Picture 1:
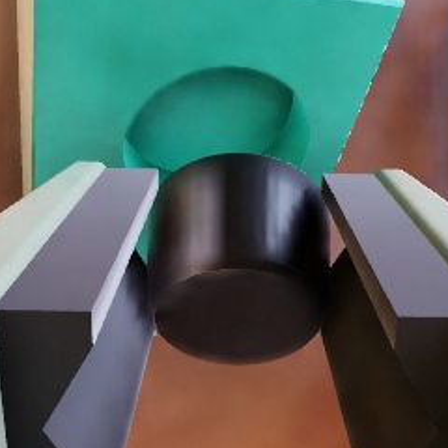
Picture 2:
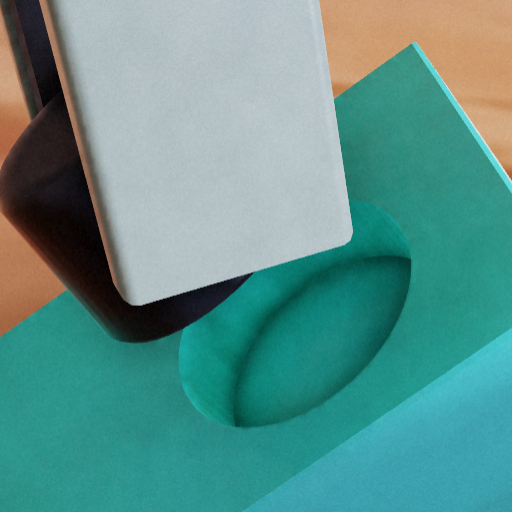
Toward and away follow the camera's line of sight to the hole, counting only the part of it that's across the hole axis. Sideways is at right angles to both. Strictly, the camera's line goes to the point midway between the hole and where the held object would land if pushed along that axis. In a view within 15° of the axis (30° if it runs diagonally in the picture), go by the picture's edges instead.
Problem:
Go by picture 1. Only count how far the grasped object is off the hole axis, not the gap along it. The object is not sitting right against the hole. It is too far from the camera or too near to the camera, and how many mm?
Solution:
Too far from the camera, by 2.1 mm.

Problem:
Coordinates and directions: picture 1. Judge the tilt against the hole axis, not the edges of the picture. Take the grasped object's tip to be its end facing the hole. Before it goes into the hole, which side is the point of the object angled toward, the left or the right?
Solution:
It's angled toward the right.

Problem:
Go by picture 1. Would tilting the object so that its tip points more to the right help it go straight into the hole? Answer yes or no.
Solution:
no
